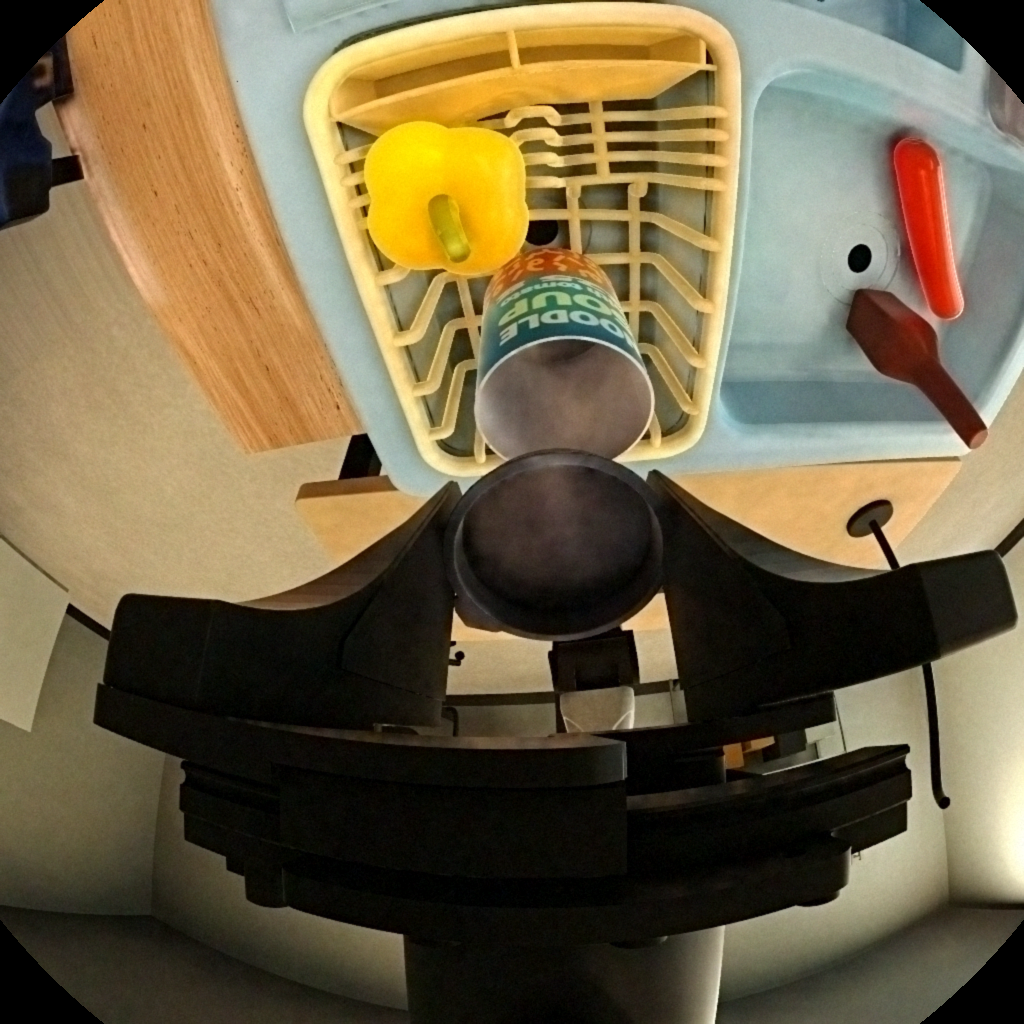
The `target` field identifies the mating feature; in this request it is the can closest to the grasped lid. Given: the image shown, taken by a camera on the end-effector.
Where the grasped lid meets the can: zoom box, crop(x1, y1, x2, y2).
crop(380, 300, 780, 700)
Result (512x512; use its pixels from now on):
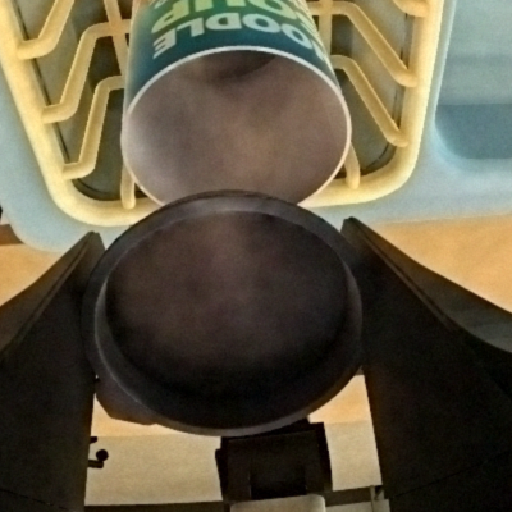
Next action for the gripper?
Swing the grasped lid's back end 22° further from the camera, pivoting on its leading end. Shift the grasped lid 6.9 mm to the right and 12.7 mm nearer to the camera. Then guide it straight in.
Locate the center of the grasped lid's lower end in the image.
[227, 304]
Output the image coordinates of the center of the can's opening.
[237, 145]
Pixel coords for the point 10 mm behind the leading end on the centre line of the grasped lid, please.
[229, 330]
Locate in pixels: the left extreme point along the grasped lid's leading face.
[105, 317]
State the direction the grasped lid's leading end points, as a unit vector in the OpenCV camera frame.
[0.04, -0.51, 0.86]
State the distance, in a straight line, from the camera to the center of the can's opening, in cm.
15.5 cm
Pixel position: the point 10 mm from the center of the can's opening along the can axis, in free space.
[241, 170]
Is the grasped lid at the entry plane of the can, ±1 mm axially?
no
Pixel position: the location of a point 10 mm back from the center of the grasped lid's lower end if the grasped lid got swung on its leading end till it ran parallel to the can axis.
[230, 341]
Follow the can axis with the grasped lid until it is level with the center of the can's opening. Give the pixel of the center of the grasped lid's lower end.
[216, 181]
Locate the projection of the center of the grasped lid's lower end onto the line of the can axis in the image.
[254, 269]
